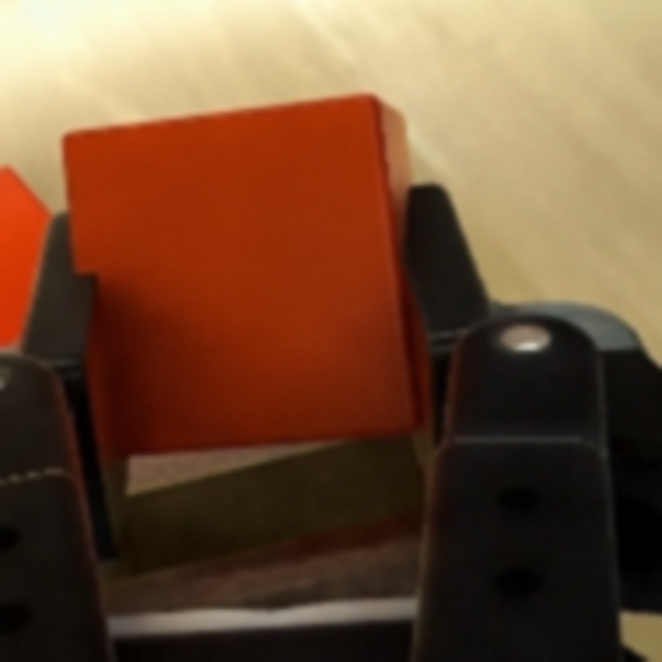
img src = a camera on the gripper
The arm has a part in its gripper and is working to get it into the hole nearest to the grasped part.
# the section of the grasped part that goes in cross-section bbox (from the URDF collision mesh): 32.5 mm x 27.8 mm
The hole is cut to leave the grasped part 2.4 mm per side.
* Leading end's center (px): (276, 431)
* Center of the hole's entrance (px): (256, 501)
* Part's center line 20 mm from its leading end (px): (254, 239)
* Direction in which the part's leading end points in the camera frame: [0.11, 0.98, -0.14]
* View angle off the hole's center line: 75°
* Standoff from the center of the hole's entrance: 10.3 mm
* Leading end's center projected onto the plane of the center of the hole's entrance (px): (302, 527)
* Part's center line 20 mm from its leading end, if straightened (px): (225, 246)
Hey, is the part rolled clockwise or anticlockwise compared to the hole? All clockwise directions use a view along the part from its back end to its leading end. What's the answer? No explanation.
Clockwise
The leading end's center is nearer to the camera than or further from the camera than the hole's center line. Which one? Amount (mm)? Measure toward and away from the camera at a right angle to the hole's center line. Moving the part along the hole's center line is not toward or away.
13.8 mm nearer
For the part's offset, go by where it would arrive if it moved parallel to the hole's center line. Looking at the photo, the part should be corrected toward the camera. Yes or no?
No
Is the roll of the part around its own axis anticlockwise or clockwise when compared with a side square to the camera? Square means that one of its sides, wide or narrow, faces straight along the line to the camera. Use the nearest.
Clockwise
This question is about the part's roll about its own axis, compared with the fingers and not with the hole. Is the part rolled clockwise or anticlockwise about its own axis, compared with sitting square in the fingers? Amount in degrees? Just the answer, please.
10° clockwise
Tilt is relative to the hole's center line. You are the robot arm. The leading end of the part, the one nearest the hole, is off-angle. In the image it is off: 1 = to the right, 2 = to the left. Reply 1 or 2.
2
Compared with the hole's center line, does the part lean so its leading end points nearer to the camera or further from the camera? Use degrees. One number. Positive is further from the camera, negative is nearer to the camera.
-7
